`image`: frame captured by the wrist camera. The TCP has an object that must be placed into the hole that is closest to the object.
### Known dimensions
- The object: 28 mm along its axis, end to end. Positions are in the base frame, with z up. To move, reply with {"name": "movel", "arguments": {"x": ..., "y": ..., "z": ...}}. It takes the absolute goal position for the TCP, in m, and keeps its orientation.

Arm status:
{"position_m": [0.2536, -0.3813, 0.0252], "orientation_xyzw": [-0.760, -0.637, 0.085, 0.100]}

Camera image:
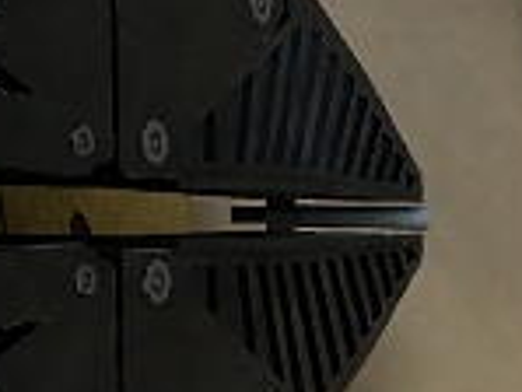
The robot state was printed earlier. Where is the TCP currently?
[0.2536, -0.3813, 0.0252]
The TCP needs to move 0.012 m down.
{"name": "movel", "arguments": {"x": 0.2536, "y": -0.3813, "z": 0.0132}}
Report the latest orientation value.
[-0.760, -0.637, 0.085, 0.100]
